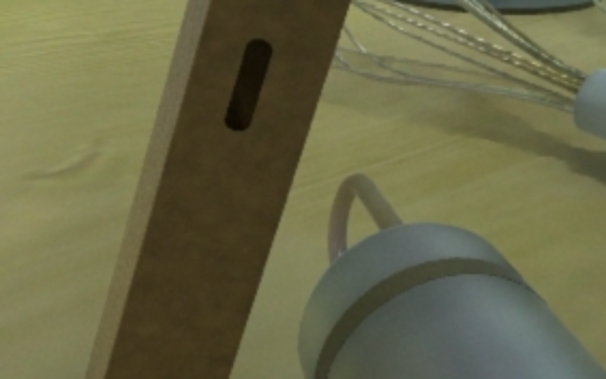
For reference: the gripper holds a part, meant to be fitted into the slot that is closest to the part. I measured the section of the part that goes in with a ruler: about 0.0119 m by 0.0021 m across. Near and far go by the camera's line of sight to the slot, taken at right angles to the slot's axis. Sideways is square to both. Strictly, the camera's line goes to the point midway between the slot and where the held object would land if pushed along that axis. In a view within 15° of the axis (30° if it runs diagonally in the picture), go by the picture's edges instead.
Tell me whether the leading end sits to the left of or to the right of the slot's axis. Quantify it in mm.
3.2 mm right
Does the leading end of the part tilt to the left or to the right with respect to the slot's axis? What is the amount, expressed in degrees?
1° left
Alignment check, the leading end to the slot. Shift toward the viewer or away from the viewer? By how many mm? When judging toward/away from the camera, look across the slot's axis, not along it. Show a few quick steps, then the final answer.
Leading end at (337, 205), slot at (248, 85)
Gap along the axis ≈ 29.7 mm
Pushed straight in, it lands at (289, 115)
Its miss has a component of 44.6 px away from the viewer
Scale that way ≈ 6.8 px/mm
Offset = 44.6 / 6.8 = 6.6 mm
Final answer: 6.6 mm toward
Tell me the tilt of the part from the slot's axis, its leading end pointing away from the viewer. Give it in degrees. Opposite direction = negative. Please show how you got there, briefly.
If it were straight, the part would be seen about 29° from end-on
It's seen about 31° from end-on
Its rear end leans 31 - 29 = 2° away from the viewer, so its leading end points toward the viewer
Final answer: -2
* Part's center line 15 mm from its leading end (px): (382, 280)
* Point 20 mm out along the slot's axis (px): (271, 136)
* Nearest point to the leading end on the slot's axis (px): (285, 169)
